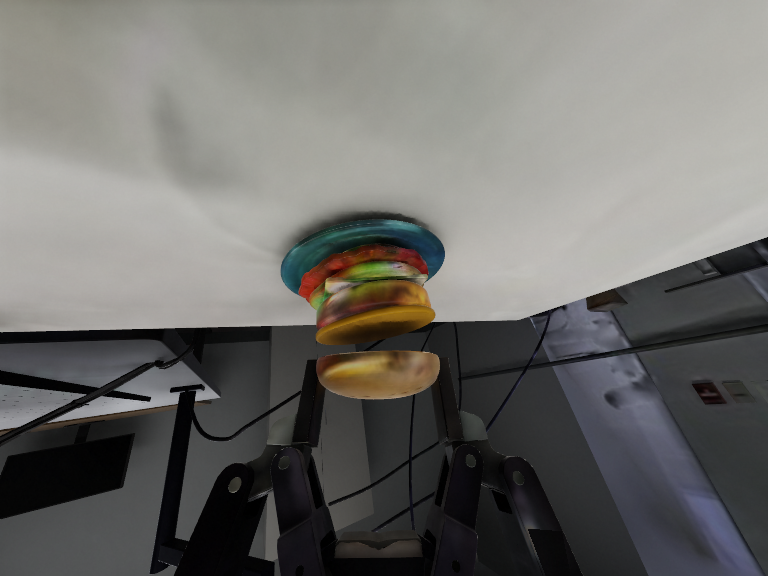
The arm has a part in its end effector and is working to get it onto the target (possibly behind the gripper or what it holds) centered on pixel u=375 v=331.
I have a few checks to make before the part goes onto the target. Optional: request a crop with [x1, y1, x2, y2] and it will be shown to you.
[270, 270, 460, 460]
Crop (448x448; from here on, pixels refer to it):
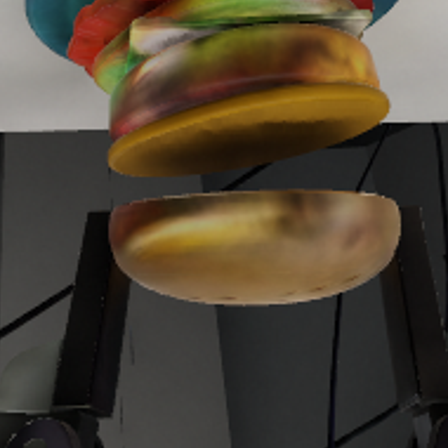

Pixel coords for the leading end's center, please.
[256, 204]

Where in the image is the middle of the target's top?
[248, 145]

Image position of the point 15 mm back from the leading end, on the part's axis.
[257, 271]

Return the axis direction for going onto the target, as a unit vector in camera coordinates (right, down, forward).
[-0.16, -0.91, 0.39]

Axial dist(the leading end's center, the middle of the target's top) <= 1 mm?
no

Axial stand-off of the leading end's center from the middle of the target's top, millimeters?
13.8 mm

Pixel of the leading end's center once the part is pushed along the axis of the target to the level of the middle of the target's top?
[248, 149]

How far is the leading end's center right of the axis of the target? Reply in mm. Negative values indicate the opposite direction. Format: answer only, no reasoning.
-0.2

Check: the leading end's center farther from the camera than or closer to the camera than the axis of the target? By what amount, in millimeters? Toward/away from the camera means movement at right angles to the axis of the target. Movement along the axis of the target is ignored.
Unclear from this view: somewhere between 0.0 mm and 12.0 mm farther. I'd look again from closer, or from another side.

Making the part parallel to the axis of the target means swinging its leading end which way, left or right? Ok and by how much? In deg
8 deg left

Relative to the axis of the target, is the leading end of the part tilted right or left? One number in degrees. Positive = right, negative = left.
+8

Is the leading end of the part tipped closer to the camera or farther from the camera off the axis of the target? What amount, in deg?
2 deg closer

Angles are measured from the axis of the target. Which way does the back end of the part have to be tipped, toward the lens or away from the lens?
Toward the lens

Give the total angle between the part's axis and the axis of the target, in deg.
8
